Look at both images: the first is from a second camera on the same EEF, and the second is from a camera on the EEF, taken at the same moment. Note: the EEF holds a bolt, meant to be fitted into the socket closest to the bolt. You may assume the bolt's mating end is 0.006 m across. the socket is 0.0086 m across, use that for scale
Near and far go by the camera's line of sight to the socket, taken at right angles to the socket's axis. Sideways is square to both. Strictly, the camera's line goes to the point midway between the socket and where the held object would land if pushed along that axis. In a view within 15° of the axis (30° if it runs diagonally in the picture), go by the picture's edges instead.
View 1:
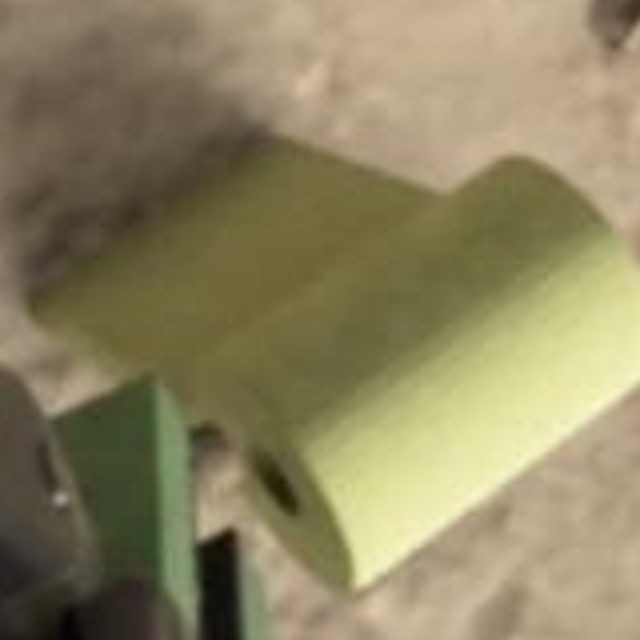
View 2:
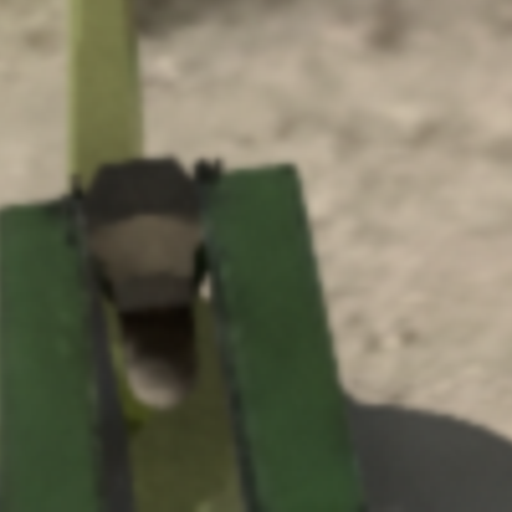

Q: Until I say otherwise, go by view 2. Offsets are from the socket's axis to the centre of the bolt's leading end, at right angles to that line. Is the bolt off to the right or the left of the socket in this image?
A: The right
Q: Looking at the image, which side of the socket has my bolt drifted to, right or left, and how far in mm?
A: Right, 5.0 mm
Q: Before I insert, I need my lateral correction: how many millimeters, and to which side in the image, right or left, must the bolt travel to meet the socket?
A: 5.0 mm, left
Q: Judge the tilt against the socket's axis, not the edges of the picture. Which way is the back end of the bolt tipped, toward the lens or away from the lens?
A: Away from the lens
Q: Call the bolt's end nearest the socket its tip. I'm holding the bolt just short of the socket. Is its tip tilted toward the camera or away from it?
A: Toward the camera.
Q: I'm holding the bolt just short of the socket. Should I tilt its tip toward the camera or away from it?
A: Away from the camera.
